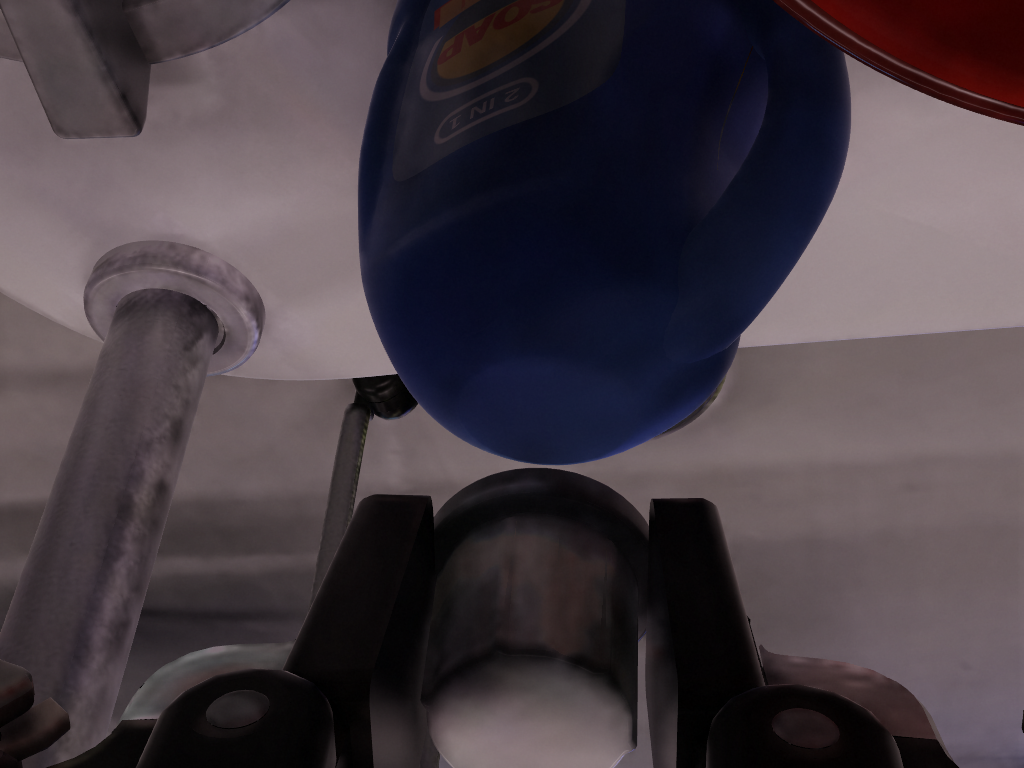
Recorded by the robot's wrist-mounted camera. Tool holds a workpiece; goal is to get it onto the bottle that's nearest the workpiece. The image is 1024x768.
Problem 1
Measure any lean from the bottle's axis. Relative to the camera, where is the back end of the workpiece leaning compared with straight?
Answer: Toward the camera

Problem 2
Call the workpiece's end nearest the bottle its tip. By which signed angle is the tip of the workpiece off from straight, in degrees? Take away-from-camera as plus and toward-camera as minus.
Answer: +21°

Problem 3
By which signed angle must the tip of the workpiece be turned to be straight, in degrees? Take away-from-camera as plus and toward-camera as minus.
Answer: -21°

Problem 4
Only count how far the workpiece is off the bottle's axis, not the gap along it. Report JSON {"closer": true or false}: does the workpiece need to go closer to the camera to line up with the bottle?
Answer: {"closer": false}

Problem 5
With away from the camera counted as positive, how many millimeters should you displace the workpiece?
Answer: 5.3 mm
